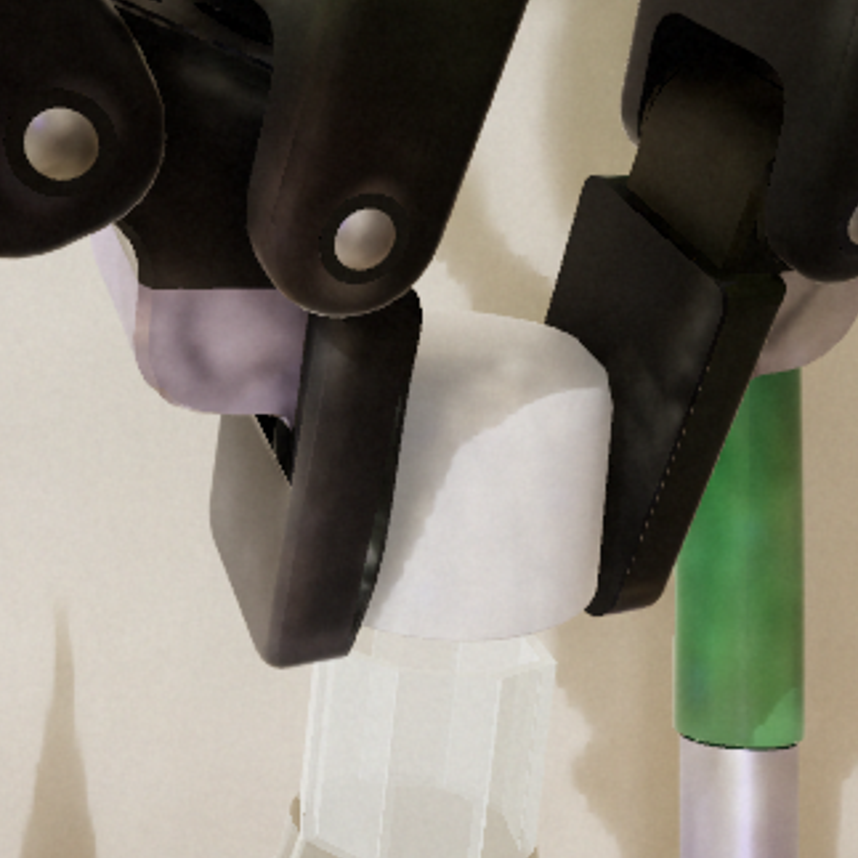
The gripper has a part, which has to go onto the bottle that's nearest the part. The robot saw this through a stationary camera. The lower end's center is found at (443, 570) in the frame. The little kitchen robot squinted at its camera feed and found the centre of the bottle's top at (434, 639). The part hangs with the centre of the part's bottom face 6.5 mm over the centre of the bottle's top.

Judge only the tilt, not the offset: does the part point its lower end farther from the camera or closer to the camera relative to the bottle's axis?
farther
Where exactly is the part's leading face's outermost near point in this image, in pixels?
(437, 644)
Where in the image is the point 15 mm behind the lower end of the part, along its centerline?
(453, 420)
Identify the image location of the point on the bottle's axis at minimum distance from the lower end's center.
(441, 572)
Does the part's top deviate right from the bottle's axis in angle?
no
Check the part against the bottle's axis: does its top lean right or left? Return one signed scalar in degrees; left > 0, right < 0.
2
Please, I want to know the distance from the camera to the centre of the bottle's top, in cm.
11.5 cm
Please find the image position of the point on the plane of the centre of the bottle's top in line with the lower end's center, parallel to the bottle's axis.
(436, 638)
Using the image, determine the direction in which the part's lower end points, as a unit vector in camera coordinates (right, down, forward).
[-0.05, 0.95, 0.31]
